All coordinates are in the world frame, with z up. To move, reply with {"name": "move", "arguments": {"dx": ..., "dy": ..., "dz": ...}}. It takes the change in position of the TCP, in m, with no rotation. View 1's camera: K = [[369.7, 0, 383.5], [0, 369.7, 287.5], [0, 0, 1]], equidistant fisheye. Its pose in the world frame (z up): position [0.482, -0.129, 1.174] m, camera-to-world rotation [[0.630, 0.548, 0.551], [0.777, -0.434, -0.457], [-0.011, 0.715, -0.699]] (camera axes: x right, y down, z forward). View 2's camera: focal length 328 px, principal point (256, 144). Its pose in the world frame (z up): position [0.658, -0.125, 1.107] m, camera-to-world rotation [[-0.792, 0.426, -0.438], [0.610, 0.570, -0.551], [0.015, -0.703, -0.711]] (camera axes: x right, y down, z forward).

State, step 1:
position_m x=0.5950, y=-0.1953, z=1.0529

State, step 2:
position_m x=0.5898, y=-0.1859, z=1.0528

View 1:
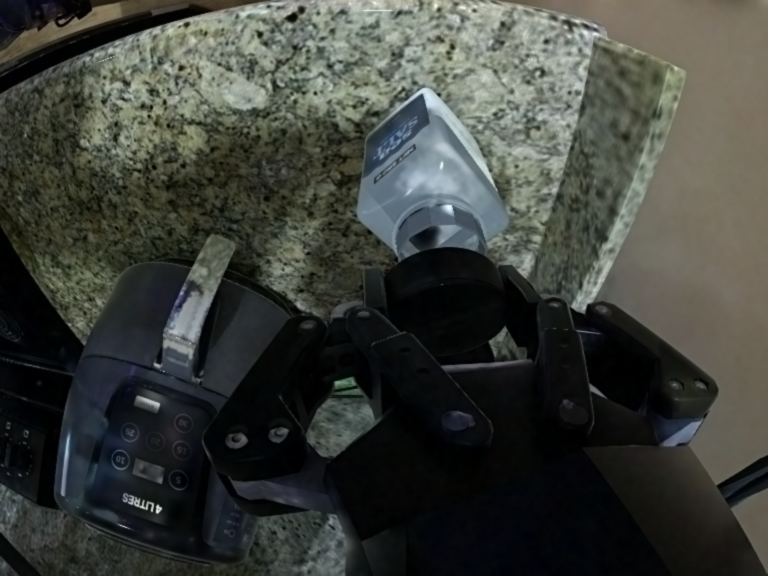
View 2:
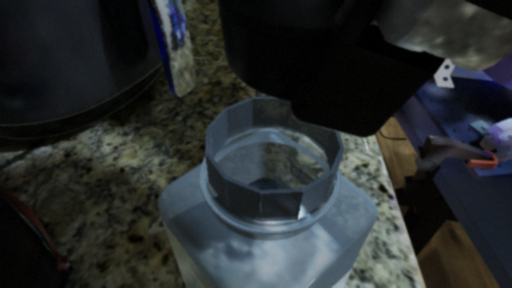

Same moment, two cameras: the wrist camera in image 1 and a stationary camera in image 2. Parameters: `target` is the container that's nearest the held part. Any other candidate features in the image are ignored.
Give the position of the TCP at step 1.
x=0.5950, y=-0.1953, z=1.0529
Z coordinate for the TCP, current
1.0528 m
